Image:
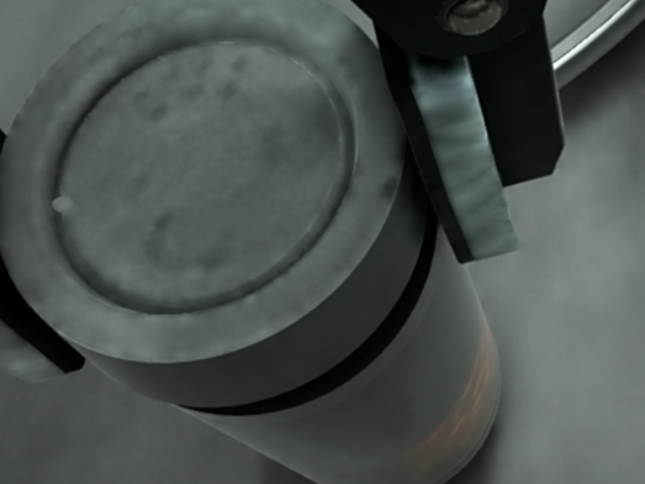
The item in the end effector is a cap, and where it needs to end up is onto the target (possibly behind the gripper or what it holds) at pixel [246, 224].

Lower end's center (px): [231, 217]
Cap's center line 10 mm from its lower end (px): [198, 170]
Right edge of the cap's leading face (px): [427, 198]
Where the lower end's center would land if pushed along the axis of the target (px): [243, 230]
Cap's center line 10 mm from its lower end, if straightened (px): [201, 185]

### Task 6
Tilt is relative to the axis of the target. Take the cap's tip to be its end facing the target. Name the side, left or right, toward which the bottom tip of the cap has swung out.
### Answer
right

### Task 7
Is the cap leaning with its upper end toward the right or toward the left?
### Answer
Its upper end is leaning toward the left.

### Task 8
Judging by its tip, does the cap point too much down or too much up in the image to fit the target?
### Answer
down

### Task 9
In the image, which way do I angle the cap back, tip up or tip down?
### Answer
Tip up

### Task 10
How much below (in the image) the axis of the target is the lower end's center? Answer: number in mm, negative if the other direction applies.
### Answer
+0.6
